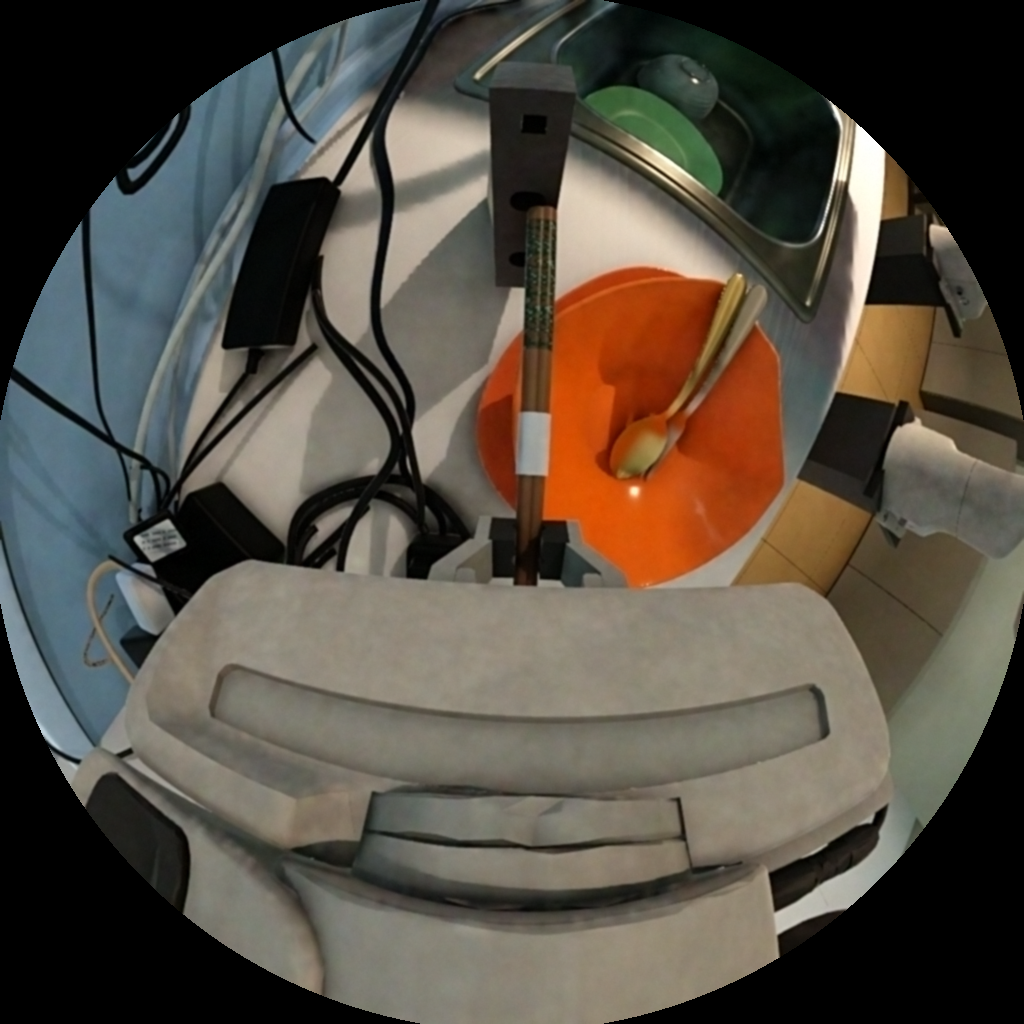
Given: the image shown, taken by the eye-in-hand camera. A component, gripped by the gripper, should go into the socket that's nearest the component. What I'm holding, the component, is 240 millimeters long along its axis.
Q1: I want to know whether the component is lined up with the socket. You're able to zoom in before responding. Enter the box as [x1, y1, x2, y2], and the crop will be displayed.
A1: [460, 140, 610, 290]
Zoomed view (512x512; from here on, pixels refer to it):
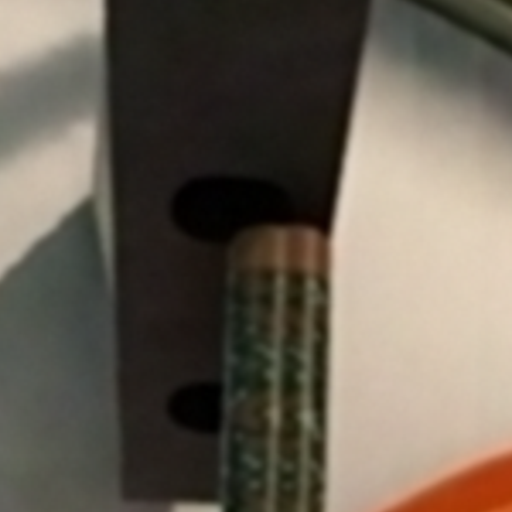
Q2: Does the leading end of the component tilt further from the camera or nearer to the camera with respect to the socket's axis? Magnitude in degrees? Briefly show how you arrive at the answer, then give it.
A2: Leading end at [281, 245]
30 mm back along its center line: [276, 411]
If it were straight, that would be at [278, 391]
The difference has a component of 22.1 px further from the camera
At about 5.17 px/mm, that's 22.1 / 5.17 = 4.3 mm
Its rear end leans asin(4.3 / 30) = 8° that way, so its leading end points nearer to the camera
Answer: nearer, 8°
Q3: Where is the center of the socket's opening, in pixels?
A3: [232, 211]
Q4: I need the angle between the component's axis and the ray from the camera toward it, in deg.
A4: 48°
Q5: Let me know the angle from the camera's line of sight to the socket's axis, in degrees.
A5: 38°
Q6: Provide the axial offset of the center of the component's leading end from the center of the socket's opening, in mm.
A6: 5.4 mm
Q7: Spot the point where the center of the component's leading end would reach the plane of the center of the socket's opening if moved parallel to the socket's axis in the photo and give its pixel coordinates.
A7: [282, 222]
